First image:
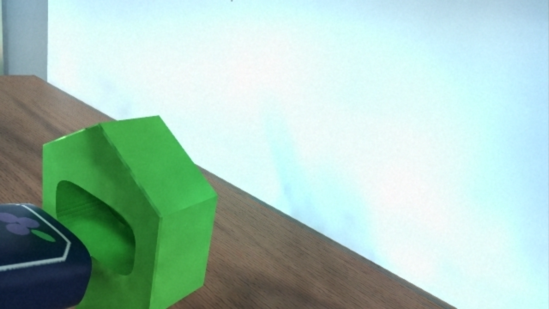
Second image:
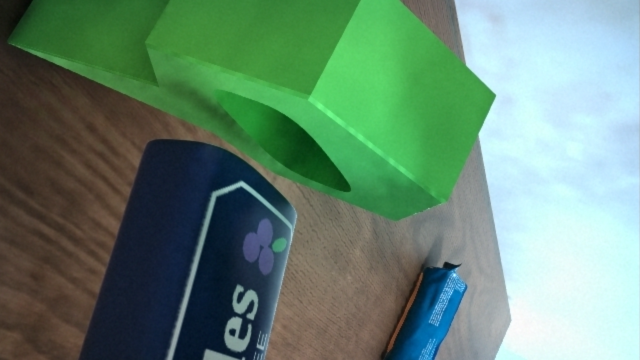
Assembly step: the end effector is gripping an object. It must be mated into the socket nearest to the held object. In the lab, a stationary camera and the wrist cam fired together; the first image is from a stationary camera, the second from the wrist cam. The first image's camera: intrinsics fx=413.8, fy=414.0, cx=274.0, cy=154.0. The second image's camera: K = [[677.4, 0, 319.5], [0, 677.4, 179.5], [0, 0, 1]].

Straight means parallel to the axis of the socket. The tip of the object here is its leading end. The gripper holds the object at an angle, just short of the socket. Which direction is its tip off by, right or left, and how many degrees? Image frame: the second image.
Left, 13.0 degrees
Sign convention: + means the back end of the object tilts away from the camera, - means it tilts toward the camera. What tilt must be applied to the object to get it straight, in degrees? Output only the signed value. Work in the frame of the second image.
+8.7
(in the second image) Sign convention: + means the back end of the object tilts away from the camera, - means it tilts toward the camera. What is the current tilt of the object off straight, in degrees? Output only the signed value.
-8.7
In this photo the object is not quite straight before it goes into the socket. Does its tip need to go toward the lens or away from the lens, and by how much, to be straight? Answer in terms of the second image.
Toward the lens, 8.7°
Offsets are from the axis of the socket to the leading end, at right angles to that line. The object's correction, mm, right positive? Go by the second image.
7.0 mm
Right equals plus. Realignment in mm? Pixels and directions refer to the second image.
7.0 mm
